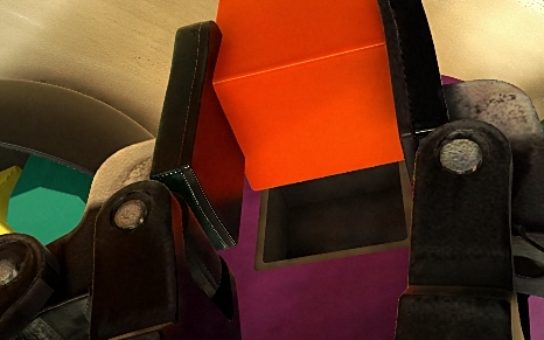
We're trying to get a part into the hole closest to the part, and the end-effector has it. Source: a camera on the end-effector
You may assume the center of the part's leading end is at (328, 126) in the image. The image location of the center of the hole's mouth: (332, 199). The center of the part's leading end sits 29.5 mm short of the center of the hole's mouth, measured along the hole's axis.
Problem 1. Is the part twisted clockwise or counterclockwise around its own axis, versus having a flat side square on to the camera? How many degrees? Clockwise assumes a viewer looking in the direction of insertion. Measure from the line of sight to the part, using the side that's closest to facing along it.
clockwise, 8 deg
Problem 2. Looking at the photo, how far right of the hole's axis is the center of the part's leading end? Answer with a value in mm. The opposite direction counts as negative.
4.7
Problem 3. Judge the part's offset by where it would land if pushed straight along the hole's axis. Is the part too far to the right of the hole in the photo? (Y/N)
Y
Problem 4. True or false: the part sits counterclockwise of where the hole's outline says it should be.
True.
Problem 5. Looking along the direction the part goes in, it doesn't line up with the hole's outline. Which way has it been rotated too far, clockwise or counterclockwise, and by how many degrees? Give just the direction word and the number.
counterclockwise 3
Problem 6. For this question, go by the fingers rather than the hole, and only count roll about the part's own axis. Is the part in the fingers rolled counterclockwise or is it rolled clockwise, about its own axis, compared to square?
counterclockwise
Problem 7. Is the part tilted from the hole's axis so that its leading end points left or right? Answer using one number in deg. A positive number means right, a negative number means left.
-1
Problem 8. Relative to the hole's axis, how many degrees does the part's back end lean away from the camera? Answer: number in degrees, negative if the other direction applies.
0
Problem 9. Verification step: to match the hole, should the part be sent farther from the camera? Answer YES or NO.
YES
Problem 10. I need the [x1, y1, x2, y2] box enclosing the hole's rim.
[262, 141, 408, 263]
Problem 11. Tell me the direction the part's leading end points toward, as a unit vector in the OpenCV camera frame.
[0.28, 0.75, 0.60]
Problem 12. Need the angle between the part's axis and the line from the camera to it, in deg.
52 deg
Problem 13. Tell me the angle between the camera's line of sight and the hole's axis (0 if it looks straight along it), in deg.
46 deg
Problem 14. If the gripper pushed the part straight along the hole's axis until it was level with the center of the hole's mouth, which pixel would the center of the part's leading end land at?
(360, 218)
